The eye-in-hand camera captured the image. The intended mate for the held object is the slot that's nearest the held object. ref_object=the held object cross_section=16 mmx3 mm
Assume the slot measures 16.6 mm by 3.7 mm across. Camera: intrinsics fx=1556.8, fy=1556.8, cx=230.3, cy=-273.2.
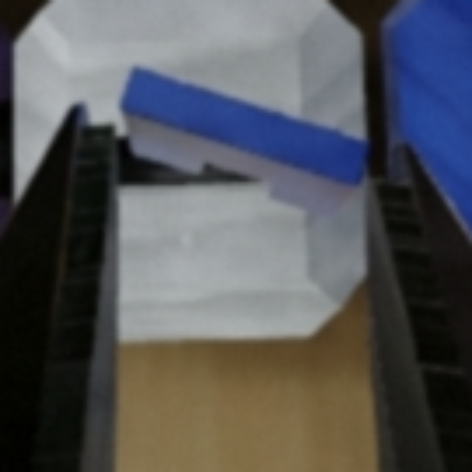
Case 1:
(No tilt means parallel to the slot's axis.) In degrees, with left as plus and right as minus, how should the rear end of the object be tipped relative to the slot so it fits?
+2°

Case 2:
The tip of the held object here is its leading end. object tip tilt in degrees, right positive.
-2

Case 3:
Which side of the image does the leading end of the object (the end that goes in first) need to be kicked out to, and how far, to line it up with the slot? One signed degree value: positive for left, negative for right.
-2°

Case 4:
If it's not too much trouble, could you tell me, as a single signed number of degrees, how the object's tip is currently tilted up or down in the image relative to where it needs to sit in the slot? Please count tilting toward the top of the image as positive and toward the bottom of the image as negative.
-13°

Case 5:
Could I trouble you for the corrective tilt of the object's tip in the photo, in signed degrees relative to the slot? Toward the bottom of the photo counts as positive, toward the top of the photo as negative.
-13°

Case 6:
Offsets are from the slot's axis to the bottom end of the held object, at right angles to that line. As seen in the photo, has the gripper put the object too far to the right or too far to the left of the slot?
It has put it too far to the right.

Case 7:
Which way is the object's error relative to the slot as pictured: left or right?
Right

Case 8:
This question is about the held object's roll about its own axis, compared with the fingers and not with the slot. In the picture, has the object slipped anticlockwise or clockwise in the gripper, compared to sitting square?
clockwise

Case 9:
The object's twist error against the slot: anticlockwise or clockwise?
The twist error is clockwise.

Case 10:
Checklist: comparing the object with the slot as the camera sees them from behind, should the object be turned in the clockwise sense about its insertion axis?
No
